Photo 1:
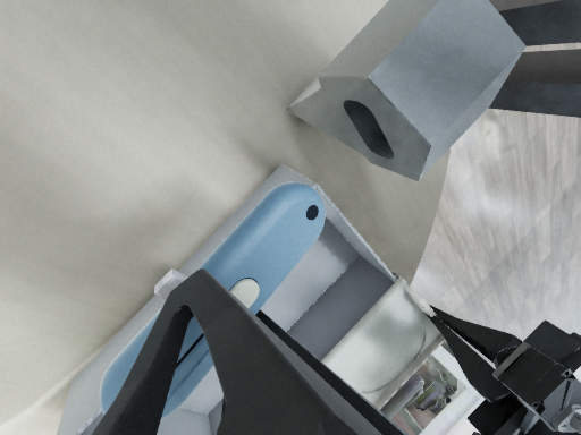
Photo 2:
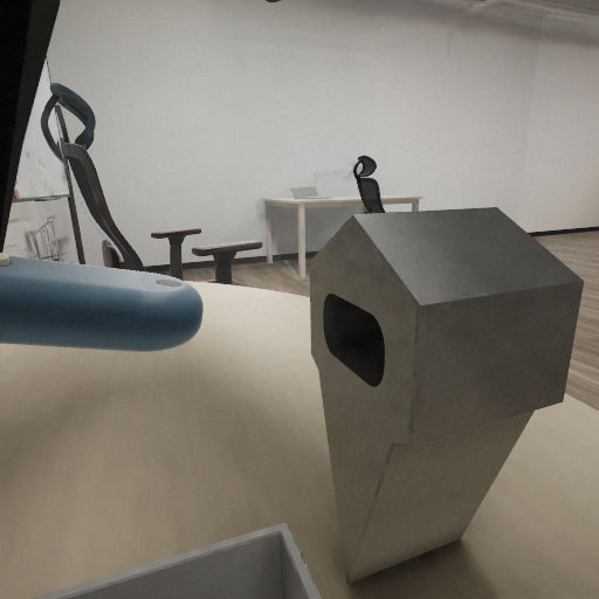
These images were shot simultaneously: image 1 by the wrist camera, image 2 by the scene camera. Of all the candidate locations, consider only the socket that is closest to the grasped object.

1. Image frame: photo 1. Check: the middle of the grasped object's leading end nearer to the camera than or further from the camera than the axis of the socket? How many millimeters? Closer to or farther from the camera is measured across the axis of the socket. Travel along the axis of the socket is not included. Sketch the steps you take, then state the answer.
Photo 1: leading end at [314, 192], socket at [369, 131]
Photo 2: leading end at [202, 314], socket at [349, 336]
Let g be the gap along the axis, d the offset away from photo 1's camera, and s the offset to the right in photo 1
s ≈ 1.2 mm
In photo 1 it looks 31.9 mm out along the axis: 0.92 g + 0.38 d = 31.9
In photo 2 it looks -11.8 mm across the axis (down is positive): 0.97 d - 0.23 s = -11.8
Solving: g = 39.6 mm, d = -11.9 mm
Final answer: nearer, 11.9 mm
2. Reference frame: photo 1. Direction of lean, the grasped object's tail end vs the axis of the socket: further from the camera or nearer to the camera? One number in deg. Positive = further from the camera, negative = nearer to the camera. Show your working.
If it were straight, the grasped object would be seen about 83° from end-on
It's seen about 70° from end-on
Its tail end leans 83 - 70 = 13° nearer to the camera, so its leading end points further from the camera
Final answer: -13
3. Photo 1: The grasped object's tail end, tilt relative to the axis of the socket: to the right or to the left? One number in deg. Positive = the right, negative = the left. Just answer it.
2
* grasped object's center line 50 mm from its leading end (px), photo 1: [233, 285]
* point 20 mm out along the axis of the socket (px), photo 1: [339, 162]
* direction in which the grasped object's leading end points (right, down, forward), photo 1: [0.64, -0.74, 0.22]
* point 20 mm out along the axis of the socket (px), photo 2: [283, 347]
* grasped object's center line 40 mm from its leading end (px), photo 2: [23, 297]
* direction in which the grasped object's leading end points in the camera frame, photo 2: [0.95, 0.11, 0.30]
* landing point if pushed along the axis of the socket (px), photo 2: [339, 296]
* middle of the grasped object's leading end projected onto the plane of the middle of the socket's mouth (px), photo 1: [379, 124]
